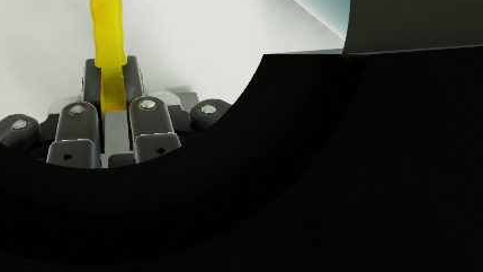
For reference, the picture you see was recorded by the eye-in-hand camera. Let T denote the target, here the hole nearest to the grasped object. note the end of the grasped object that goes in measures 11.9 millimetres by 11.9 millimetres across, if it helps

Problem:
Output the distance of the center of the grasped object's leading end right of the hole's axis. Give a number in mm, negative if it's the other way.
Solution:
-2.5
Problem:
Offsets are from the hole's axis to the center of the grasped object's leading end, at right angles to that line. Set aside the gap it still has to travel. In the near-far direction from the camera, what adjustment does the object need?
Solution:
Move it farther from the camera.
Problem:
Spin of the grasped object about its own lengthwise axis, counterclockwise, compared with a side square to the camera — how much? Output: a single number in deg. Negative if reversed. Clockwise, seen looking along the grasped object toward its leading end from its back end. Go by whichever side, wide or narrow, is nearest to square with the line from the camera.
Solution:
-4
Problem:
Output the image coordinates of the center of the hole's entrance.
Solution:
(125, 164)
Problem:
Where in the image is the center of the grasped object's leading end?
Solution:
(114, 106)
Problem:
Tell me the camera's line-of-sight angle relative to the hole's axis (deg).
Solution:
50
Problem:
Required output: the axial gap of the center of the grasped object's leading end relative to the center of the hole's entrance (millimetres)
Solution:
34.5
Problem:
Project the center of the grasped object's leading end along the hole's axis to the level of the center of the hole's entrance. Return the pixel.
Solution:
(120, 170)
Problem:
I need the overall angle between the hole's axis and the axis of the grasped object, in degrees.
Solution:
0
